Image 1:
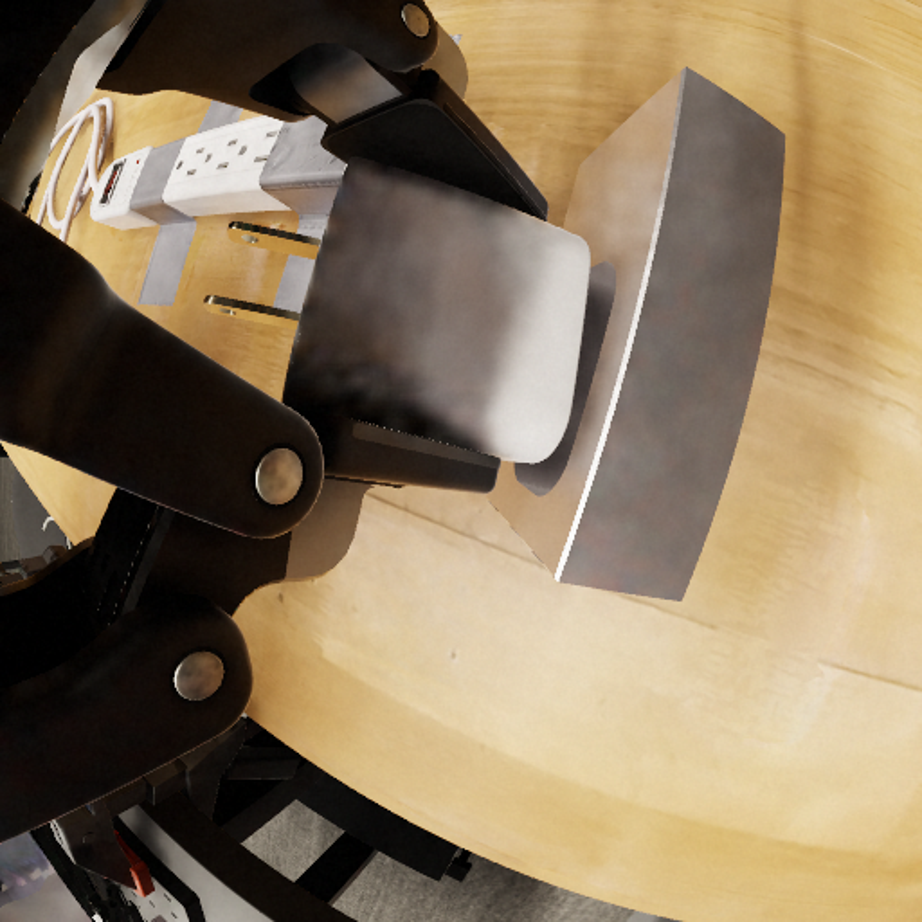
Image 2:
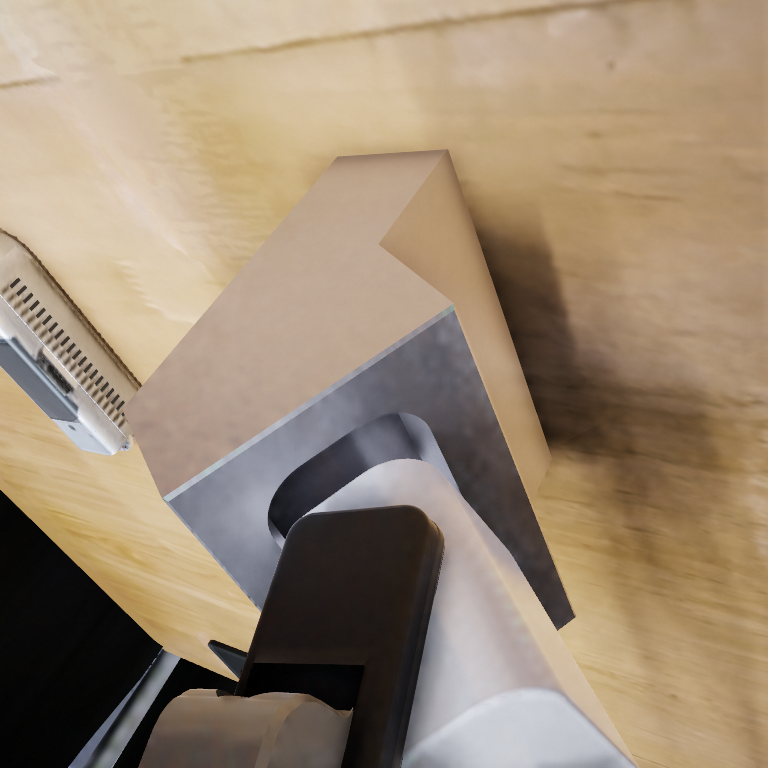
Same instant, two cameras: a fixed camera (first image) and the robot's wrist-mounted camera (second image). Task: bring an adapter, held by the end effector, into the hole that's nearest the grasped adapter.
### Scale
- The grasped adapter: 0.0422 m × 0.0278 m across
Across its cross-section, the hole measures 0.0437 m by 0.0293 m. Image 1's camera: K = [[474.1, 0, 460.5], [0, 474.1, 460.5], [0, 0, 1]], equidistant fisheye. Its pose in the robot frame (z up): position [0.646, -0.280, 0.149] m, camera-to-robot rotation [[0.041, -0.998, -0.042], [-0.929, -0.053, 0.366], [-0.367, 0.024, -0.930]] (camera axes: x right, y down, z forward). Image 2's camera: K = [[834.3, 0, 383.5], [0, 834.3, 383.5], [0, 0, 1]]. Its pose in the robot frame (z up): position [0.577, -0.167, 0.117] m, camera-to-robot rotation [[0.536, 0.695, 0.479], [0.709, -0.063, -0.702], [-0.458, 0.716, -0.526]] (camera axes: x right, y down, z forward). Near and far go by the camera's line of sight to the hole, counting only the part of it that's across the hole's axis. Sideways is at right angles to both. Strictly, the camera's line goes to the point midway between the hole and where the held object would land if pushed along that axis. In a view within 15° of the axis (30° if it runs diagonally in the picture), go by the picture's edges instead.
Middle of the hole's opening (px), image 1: (560, 375)
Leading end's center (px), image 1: (540, 349)
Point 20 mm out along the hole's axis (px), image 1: (457, 342)
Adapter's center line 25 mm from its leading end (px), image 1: (409, 310)
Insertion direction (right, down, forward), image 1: [0.95, 0.25, 0.20]
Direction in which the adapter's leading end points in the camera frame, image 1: [0.92, 0.18, 0.36]
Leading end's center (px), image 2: (405, 560)
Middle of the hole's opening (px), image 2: (381, 530)
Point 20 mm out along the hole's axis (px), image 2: (444, 613)
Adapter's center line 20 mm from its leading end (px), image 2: (450, 658)
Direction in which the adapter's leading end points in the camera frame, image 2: [-0.30, -0.54, 0.79]
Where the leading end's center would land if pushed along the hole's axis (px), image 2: (391, 541)
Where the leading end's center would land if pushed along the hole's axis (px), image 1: (564, 357)

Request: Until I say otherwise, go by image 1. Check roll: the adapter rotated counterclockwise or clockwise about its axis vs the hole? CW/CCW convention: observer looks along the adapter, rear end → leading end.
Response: Counterclockwise

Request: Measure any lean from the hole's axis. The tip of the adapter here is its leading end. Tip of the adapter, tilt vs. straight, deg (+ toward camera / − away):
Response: -10.0°

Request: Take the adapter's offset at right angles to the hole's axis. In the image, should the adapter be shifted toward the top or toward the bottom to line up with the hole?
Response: Toward the bottom

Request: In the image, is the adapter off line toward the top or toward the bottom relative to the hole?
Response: Toward the top

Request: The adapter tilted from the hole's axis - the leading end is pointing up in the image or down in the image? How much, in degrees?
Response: 0.9° up

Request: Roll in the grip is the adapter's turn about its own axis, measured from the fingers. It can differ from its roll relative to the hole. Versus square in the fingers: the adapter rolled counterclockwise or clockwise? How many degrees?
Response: 1.4° counterclockwise

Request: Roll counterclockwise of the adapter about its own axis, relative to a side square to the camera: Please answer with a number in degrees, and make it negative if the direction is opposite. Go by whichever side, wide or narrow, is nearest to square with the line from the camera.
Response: +18.7

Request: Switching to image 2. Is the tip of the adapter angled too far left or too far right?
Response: Too far right
